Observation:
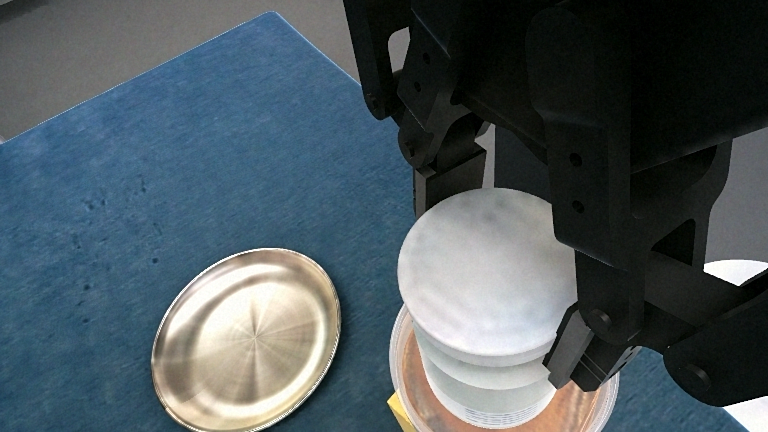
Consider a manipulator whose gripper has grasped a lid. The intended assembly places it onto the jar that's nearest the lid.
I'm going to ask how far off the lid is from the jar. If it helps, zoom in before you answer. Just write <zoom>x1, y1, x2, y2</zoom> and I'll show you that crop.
<zoom>290, 142, 580, 432</zoom>
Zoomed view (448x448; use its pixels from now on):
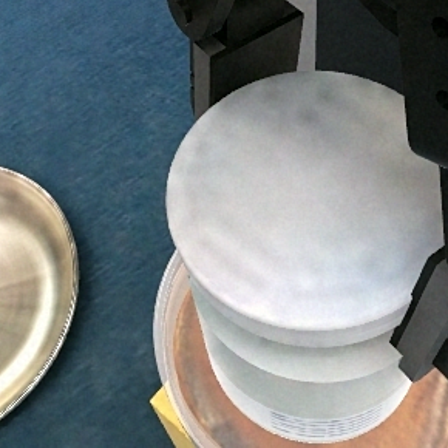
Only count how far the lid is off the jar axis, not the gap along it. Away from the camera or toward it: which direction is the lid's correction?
Toward the camera.
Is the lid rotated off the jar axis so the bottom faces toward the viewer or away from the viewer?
away
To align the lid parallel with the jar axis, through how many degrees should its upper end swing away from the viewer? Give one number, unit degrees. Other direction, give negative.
3
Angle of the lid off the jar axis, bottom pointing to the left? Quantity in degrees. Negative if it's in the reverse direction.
-3
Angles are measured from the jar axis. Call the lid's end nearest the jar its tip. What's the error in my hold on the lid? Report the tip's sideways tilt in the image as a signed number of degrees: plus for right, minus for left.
3°
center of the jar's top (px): (311, 255)
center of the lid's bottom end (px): (310, 210)
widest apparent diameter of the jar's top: 258 px
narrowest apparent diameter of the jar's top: 227 px
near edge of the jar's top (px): (309, 383)
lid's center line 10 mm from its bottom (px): (307, 185)
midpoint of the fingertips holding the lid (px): (331, 224)
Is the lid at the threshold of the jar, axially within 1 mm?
no
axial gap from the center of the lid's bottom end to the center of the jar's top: 7 mm
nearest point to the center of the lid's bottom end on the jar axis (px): (311, 237)
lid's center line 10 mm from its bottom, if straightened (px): (310, 183)
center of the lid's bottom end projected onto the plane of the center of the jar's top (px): (309, 228)
